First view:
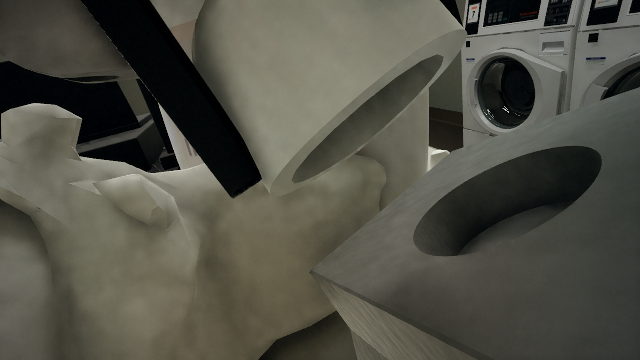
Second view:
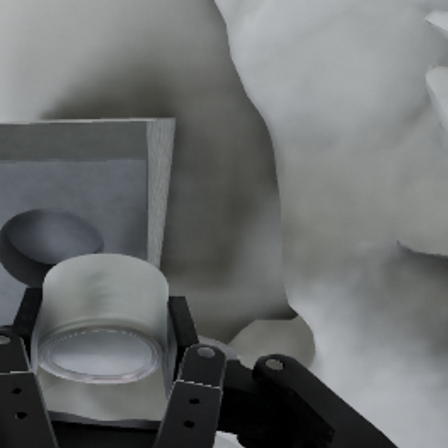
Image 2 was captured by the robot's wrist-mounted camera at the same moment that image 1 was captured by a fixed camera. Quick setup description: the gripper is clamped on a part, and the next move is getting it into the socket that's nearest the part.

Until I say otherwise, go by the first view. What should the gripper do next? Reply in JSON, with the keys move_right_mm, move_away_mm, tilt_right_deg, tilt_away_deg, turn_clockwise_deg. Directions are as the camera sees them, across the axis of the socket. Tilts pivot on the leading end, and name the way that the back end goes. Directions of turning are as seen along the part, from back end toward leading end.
{"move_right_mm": 13.2, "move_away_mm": 22.7, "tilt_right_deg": 5, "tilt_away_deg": -8, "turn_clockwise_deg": 0}
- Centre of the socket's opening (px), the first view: (490, 198)
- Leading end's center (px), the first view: (365, 129)
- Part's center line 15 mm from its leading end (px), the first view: (317, 70)
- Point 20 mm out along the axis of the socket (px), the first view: (445, 133)
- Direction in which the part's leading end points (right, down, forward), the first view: [0.61, 0.79, -0.11]
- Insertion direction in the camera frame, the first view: [0.58, 0.82, 0.05]
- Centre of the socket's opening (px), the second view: (50, 252)
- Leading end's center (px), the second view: (105, 291)
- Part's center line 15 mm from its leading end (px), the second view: (104, 327)
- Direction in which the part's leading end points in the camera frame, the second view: [0.05, -0.73, 0.68]
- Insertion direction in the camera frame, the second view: [0.05, -0.60, 0.80]
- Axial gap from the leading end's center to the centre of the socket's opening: 32 mm
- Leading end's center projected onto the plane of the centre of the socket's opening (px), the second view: (108, 233)
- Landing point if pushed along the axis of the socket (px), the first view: (459, 265)
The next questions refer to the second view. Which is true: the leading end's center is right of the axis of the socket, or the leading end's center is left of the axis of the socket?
Right
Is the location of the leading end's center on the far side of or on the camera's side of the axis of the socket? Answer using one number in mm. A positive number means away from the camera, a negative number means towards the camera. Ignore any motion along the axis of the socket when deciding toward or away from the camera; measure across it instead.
-14
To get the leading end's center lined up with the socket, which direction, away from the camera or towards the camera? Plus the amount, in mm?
14 mm away
